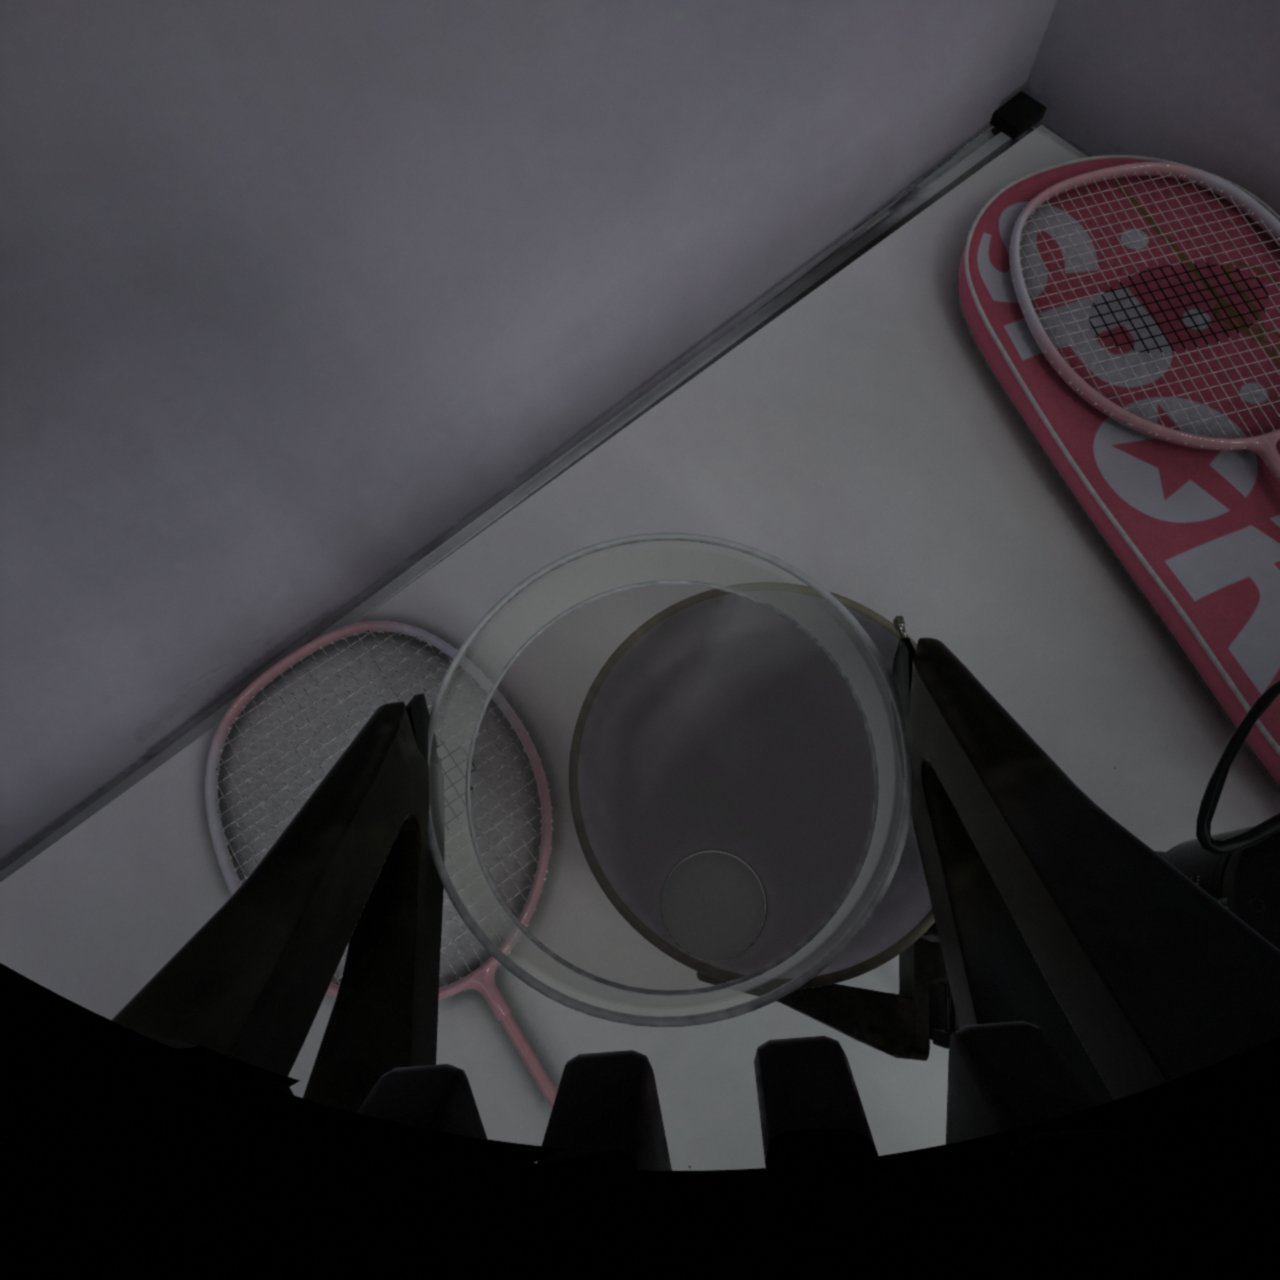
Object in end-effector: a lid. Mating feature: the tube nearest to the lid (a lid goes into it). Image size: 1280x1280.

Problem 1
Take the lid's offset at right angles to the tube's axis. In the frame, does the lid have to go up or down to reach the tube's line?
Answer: It has to go up in the frame.
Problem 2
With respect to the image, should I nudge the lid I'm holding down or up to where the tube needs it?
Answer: up
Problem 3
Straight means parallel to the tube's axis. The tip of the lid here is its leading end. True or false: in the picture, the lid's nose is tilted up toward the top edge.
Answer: True
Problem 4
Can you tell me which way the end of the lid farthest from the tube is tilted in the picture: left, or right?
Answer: Left
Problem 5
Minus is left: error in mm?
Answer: -16.3 mm
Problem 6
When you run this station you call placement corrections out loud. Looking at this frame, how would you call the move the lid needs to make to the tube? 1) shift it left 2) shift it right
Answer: 2
